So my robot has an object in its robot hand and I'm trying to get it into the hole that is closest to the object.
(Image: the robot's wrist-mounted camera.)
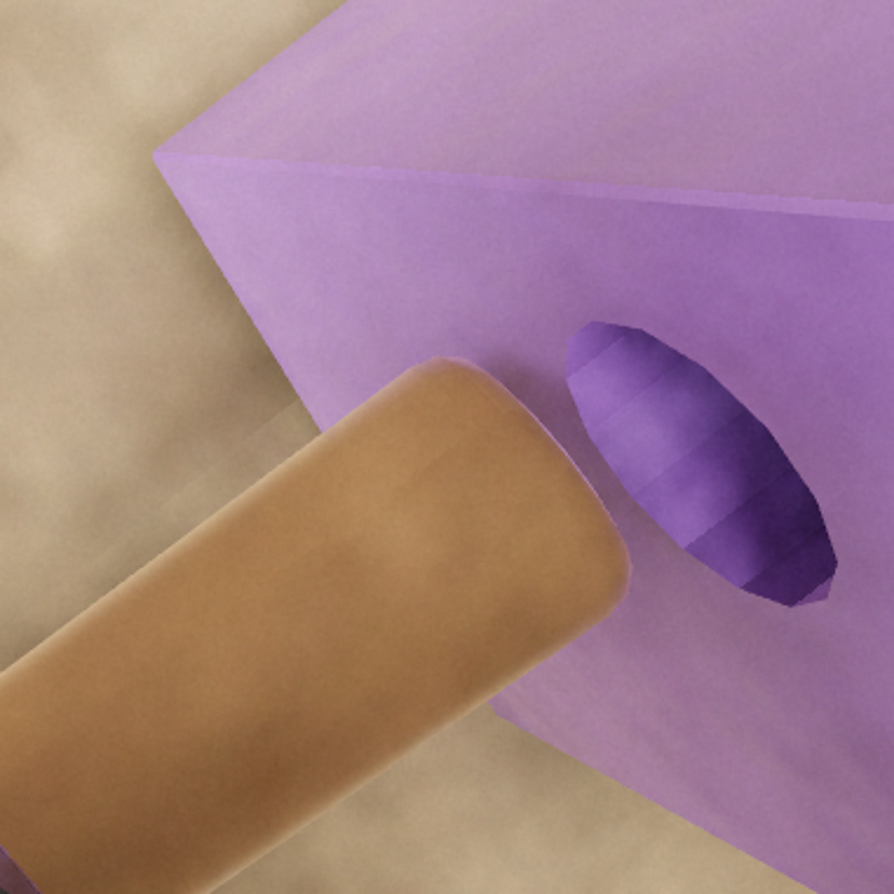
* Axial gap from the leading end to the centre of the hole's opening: 0.0036 m
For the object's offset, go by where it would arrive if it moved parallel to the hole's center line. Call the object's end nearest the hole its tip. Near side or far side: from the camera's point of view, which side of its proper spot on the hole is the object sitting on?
Far side
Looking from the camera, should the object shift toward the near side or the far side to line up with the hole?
Near side
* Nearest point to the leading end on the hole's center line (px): x=641, y=504
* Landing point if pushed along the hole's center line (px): x=599, y=423
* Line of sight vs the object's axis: 81°
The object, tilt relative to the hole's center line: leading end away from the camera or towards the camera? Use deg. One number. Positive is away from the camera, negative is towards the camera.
-11
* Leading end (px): x=551, y=460
